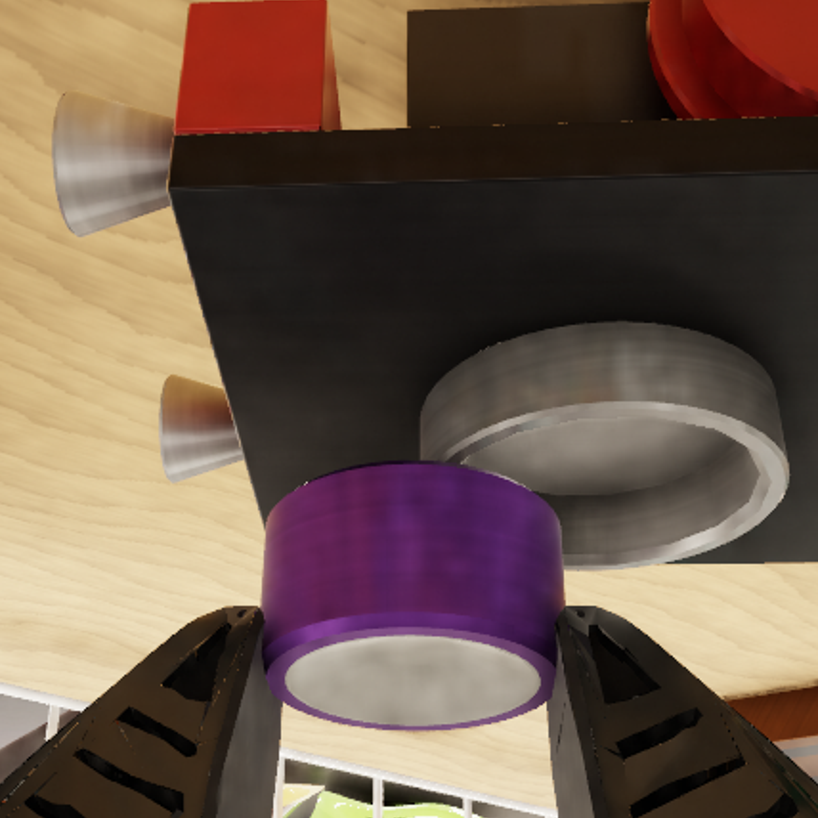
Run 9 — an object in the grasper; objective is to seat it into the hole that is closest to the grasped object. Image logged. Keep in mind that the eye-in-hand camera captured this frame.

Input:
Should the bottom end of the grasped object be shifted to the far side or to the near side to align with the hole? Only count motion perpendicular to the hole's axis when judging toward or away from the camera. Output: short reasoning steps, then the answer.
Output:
Leading end at [412, 527], hole at [602, 498]
Gap along the axis ≈ 2.9 mm
Pushed straight in, it lands at [412, 485]
Its miss has a component of 18.9 px to the near side
Scale that way ≈ 7.28 px/mm
Offset = 18.9 / 7.28 = 2.6 mm
=> Far side

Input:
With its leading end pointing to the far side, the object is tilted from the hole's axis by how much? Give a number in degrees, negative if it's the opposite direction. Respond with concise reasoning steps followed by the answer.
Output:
If it were straight, the object would be seen about 64° from end-on
It's seen about 63° from end-on
Its rear end leans 64 - 63 = 1° to the near side, so its leading end points to the far side
=> 1
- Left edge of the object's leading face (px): [268, 531]
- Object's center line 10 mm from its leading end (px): [412, 684]
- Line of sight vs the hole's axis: 63°
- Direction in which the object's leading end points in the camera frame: [0.02, -0.84, 0.54]
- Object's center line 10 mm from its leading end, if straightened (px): [412, 685]
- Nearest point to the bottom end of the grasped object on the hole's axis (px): [605, 539]
